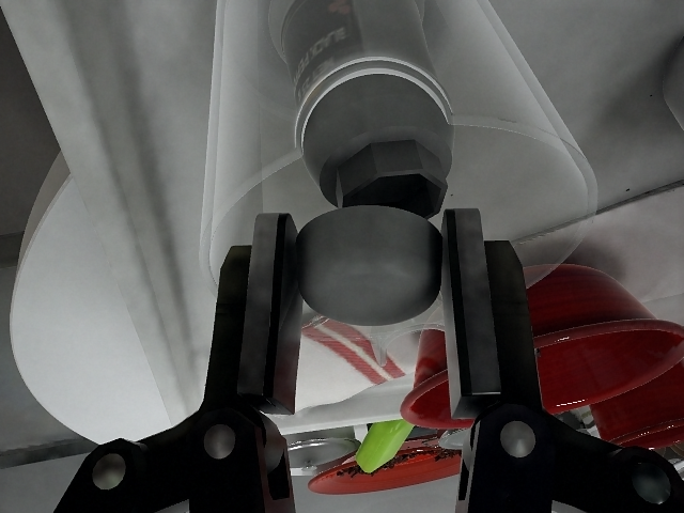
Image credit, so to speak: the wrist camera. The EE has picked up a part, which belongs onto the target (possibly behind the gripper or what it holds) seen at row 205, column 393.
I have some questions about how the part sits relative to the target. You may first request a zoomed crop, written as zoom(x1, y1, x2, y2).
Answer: zoom(250, 60, 520, 330)
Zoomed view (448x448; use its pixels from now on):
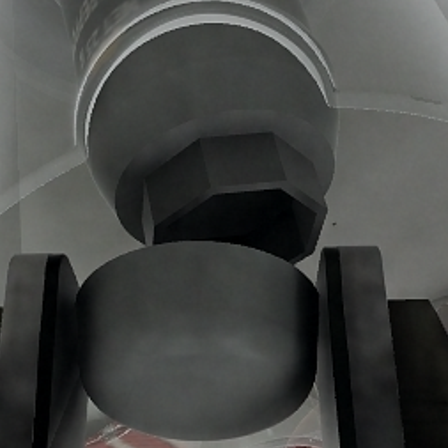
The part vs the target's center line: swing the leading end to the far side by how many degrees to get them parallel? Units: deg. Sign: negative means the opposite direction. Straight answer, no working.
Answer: -2
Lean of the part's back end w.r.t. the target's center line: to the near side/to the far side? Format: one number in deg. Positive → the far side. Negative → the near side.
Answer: -2
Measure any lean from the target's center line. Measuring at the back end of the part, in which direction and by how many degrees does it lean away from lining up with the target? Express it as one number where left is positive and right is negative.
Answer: +10°
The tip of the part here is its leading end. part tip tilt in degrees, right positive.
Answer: 10
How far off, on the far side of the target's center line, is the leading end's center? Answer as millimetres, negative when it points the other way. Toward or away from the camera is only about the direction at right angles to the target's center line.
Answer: -2.6
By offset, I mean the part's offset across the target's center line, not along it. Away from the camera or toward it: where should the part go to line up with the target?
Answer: Away from it
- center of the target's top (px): (237,240)
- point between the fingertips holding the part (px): (197,283)
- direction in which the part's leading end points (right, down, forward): [0.03, -0.85, 0.52]
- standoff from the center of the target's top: 11.5 mm
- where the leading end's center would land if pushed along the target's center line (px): (182,242)
